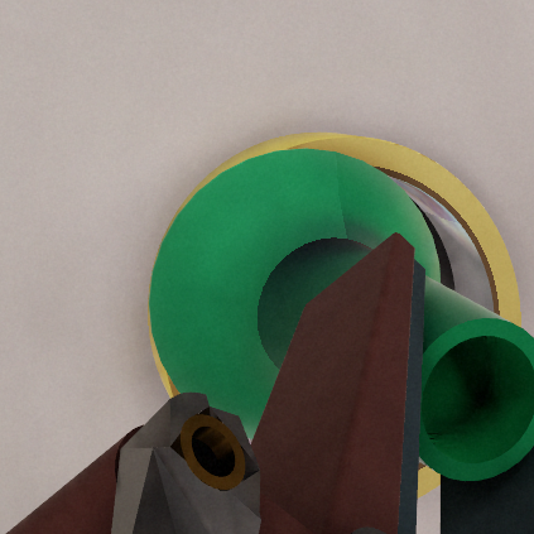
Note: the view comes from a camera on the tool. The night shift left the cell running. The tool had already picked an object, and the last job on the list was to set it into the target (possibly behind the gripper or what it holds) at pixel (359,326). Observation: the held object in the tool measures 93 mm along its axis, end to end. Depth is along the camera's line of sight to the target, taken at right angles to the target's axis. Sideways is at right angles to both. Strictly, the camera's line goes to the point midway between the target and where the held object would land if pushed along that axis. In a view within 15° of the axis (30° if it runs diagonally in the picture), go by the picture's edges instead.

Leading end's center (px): [301, 294]

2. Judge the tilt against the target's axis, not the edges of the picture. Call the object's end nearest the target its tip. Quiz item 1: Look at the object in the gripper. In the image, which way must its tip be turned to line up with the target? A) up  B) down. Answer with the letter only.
B
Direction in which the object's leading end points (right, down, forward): [-0.39, -0.05, 0.92]
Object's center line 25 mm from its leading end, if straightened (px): [333, 309]
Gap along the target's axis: 4 mm
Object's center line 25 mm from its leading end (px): [332, 315]
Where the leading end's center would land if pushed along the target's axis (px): [297, 292]
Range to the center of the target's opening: 21.9 cm

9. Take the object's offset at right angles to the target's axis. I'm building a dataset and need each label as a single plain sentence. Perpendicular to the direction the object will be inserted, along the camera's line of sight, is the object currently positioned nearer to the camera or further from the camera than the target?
It is positioned nearer to the camera.

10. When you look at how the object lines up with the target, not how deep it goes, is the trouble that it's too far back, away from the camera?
No
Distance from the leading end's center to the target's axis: 18 mm
